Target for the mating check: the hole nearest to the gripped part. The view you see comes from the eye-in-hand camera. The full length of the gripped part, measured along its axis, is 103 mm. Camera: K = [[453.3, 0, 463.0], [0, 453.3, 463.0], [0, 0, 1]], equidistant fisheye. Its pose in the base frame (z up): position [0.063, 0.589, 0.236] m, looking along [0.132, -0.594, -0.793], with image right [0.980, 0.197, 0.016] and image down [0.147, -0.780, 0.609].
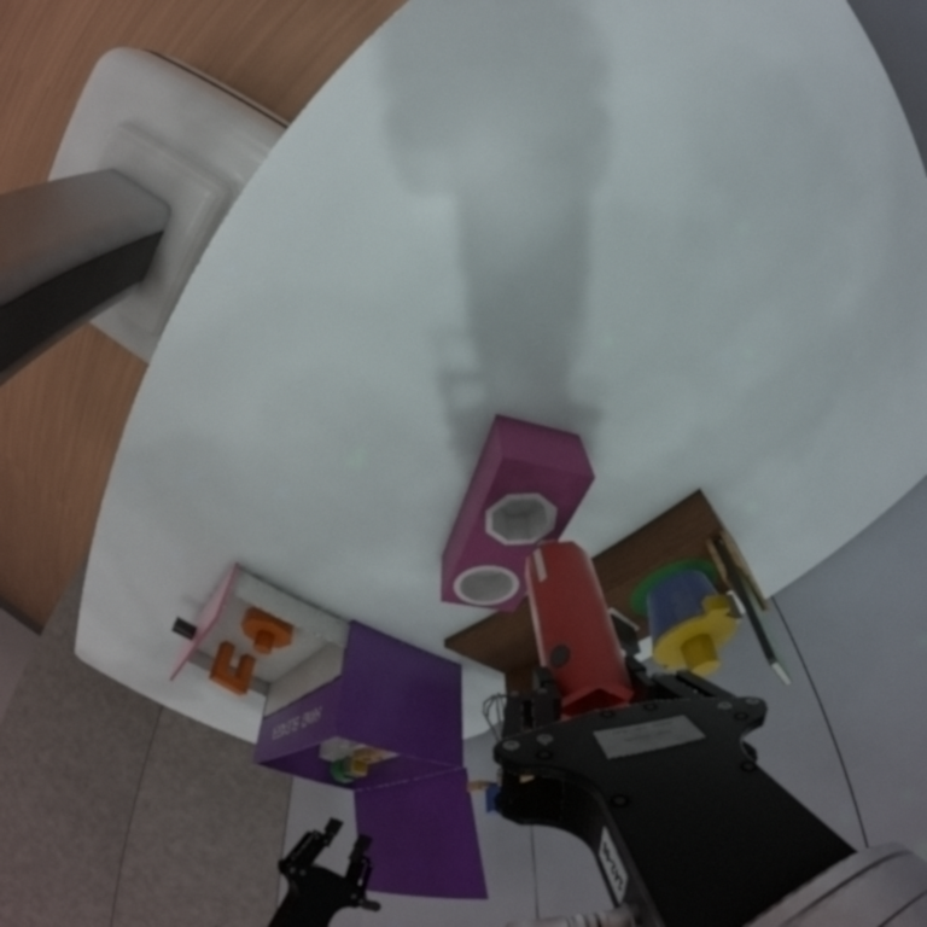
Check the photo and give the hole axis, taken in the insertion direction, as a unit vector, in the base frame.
[0.00, 0.00, -1.00]
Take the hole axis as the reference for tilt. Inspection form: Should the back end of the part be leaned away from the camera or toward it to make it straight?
The back end should be leaned 6° away from the camera.
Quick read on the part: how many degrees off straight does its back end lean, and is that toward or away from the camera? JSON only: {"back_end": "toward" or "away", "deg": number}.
{"back_end": "toward", "deg": 6}
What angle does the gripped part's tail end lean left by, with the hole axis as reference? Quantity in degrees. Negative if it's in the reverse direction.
-2
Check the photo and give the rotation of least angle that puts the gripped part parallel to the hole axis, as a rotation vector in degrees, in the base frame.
[6, 1, 0]
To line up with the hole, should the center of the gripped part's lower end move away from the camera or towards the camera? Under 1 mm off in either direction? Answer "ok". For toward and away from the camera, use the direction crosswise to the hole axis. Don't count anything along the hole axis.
towards
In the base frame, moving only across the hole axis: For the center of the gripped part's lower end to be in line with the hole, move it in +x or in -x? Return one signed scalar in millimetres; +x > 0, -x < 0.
-15
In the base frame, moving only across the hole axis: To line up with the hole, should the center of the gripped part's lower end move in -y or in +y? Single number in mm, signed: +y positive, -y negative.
-2
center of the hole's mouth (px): [521, 520]
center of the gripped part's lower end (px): [551, 546]
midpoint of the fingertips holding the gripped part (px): [584, 679]
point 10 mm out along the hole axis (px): [522, 532]
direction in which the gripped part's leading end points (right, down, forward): [-0.03, -0.52, 0.86]
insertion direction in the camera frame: [-0.02, -0.61, 0.79]
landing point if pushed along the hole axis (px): [546, 520]
